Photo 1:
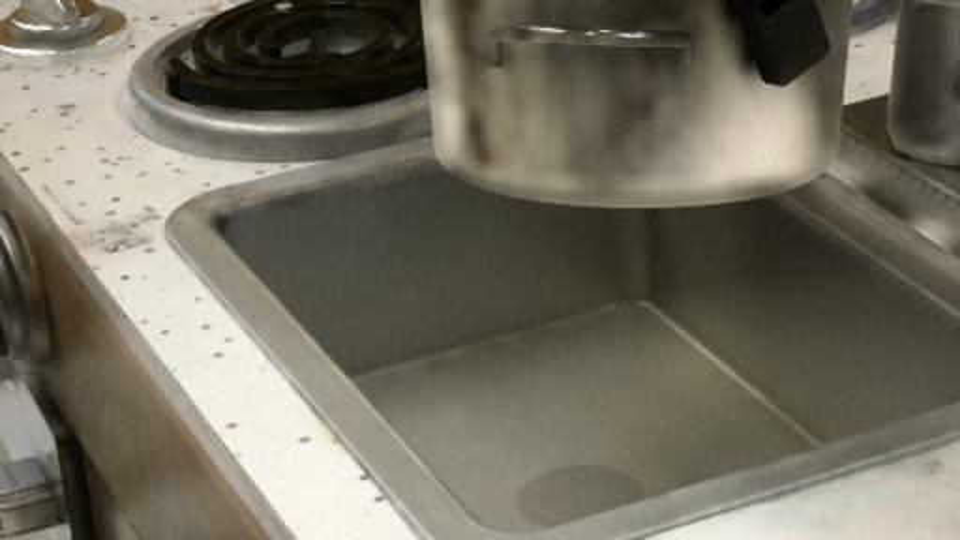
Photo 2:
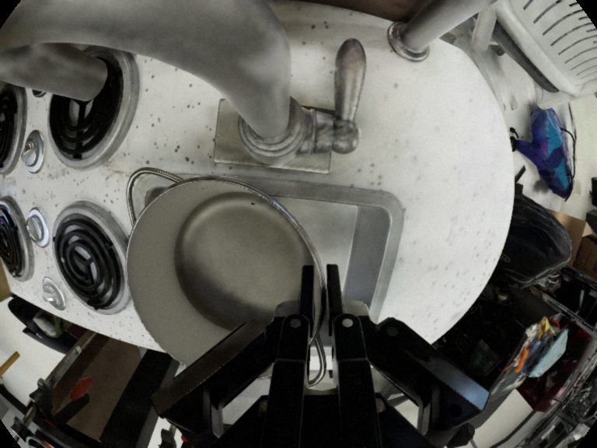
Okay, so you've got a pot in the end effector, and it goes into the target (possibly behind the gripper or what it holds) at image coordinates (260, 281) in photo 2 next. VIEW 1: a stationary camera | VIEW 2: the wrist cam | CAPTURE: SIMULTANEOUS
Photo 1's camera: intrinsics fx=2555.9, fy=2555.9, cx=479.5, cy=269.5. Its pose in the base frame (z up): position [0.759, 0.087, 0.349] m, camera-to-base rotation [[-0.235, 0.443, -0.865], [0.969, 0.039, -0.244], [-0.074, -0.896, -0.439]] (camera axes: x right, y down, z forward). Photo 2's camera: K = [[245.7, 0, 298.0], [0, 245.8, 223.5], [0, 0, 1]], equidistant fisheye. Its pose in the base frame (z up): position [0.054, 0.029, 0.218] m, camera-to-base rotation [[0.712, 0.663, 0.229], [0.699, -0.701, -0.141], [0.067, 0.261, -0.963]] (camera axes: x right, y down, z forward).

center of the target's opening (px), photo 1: [585, 285]
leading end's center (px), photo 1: [635, 173]
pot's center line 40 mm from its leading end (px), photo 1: [635, 38]
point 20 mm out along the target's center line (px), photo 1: [581, 223]
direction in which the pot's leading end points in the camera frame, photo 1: [0.01, 0.97, 0.24]
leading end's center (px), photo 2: [241, 265]
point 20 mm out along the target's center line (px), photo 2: [258, 292]
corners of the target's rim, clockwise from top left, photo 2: [144, 185], [394, 208], [358, 346], [160, 329]
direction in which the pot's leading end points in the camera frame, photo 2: [0.08, -0.10, 0.99]
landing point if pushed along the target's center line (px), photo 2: [245, 254]
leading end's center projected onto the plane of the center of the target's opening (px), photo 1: [638, 245]

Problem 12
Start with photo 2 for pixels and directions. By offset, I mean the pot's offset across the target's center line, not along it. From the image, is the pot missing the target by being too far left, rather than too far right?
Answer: Yes

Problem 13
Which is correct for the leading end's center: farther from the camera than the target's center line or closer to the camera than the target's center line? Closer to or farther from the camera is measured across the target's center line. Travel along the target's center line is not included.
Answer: closer

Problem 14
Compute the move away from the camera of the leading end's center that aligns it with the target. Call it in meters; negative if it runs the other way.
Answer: 0.0223

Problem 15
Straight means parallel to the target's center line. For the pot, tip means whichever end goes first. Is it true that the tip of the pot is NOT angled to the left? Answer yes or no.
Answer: yes

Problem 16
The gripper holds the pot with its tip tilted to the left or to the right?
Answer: The tip is tilted to the right.

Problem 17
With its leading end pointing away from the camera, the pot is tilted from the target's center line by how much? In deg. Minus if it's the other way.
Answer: 7

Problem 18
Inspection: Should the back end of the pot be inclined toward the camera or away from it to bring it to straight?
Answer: The back end should be inclined 7° away from the camera.
